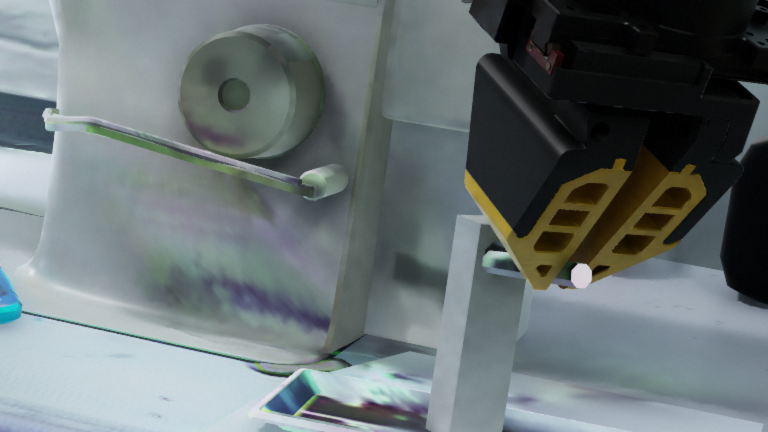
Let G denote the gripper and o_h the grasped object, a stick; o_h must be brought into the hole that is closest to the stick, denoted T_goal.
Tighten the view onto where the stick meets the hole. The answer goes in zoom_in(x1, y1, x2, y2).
zoom_in(450, 220, 550, 320)
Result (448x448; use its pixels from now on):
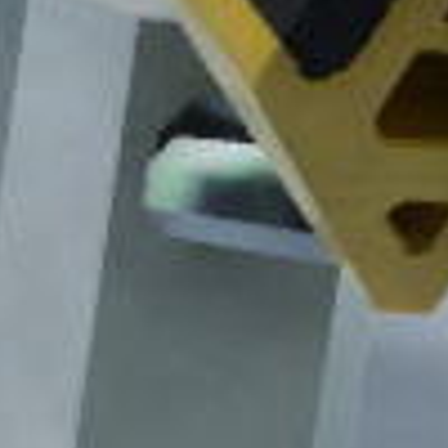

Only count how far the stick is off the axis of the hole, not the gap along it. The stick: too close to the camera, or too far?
Too close

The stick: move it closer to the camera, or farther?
Farther

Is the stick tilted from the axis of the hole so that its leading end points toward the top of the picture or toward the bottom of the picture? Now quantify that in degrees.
Down, 7°

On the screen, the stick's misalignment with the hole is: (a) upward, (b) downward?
(b) downward

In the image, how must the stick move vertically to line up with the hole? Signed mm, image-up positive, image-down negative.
+2.4 mm

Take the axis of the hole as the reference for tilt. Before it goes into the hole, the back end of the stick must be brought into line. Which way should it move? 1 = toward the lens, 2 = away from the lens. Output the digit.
2

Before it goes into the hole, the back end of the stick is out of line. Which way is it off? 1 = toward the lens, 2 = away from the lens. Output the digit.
1
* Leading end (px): (189, 187)
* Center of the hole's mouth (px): (209, 161)
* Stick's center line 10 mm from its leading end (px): (257, 198)
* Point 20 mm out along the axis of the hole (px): (367, 226)
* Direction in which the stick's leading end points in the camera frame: [-0.44, -0.05, 0.90]
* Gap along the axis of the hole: 4.0 mm
